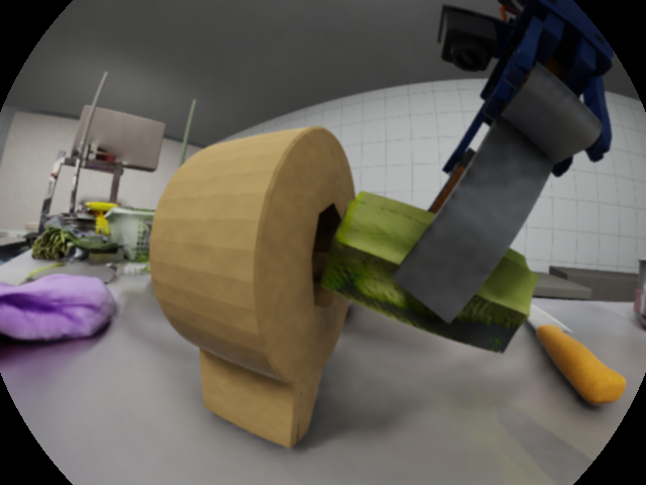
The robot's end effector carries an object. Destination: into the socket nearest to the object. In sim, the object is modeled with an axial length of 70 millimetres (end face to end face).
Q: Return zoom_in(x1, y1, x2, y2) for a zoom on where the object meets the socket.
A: zoom_in(276, 0, 646, 370)
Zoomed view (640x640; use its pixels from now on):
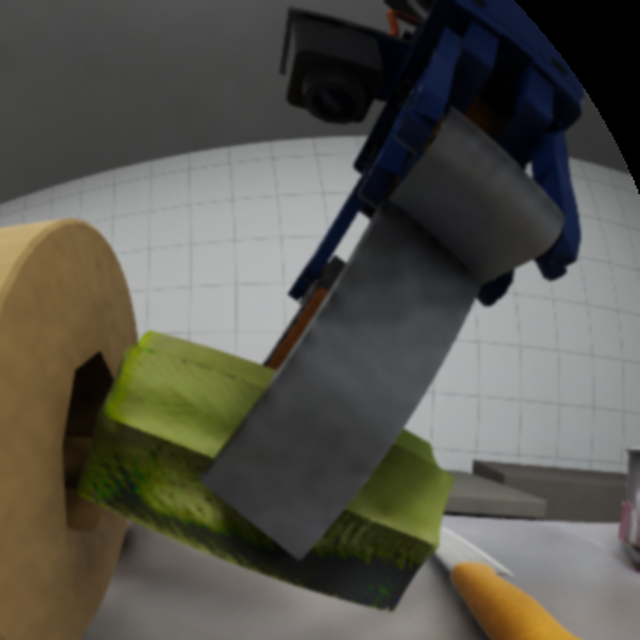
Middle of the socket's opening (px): (95, 445)
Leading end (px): (114, 417)
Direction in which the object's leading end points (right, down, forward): [-0.90, -0.35, 0.25]
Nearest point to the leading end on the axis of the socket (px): (119, 448)
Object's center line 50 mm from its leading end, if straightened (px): (352, 433)
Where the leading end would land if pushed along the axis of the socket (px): (89, 415)
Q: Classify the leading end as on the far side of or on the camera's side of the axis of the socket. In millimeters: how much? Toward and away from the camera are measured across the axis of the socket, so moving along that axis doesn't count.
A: Camera's side, 5.7 mm
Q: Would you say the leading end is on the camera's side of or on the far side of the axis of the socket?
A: Camera's side
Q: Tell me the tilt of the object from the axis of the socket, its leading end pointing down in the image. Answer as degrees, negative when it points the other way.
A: -16
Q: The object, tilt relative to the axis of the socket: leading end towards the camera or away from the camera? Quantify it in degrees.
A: Towards, 6°
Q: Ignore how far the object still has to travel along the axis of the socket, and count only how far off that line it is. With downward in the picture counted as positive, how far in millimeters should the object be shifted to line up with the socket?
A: +6.7 mm
